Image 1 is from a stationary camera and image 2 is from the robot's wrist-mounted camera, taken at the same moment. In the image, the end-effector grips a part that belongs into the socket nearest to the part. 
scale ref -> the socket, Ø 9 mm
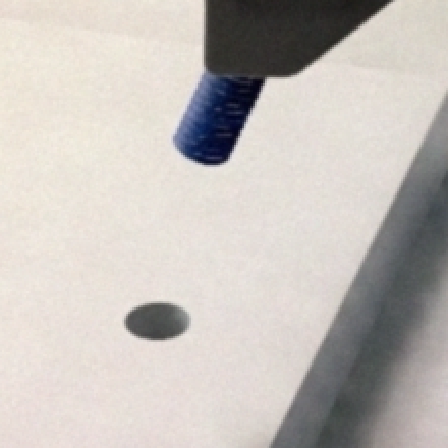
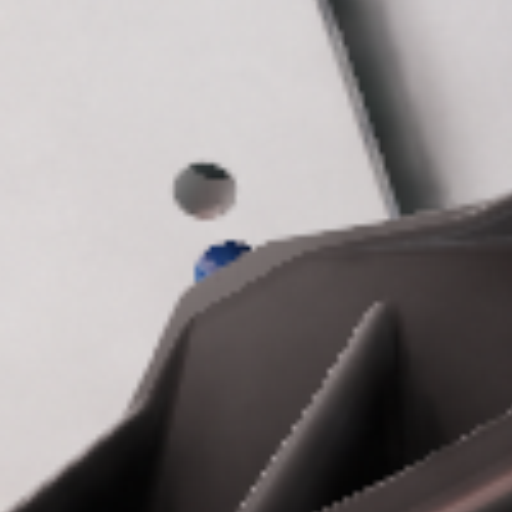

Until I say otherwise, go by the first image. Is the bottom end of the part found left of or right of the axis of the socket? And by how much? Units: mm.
right, 6.6 mm
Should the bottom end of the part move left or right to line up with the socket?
left
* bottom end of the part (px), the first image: (201, 148)
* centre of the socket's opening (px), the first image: (158, 321)
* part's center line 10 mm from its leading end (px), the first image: (228, 90)
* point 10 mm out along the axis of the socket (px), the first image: (156, 260)
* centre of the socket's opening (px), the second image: (205, 191)
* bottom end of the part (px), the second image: (227, 271)
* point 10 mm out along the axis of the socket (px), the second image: (197, 224)
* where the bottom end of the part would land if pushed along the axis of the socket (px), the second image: (245, 170)
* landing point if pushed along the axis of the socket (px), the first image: (205, 322)
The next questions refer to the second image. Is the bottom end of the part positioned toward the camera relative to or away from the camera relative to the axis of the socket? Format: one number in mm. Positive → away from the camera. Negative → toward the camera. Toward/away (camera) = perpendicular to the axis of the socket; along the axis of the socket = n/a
-4.5
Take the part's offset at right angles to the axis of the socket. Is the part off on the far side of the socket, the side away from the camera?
No
